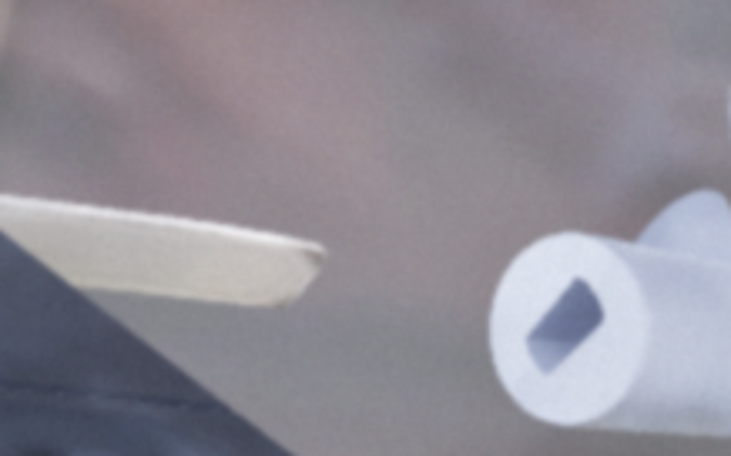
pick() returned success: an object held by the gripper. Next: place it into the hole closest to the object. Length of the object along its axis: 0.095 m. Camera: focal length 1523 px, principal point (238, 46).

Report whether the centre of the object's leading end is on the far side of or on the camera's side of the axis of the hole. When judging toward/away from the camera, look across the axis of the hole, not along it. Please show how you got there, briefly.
Leading end at (314, 275), hole at (563, 327)
Gap along the axis ≈ 24.5 mm
Pushed straight in, it lands at (503, 302)
Its miss has a component of 62.9 px away from the camera
Scale that way ≈ 8.92 px/mm
Offset = 62.9 / 8.92 = 7.1 mm
=> Far side
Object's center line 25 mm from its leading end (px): (66, 247)
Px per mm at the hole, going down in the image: 11.4
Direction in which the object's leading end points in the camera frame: [0.74, 0.18, 0.65]
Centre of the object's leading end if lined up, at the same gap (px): (374, 302)
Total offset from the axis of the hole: 7.2 mm
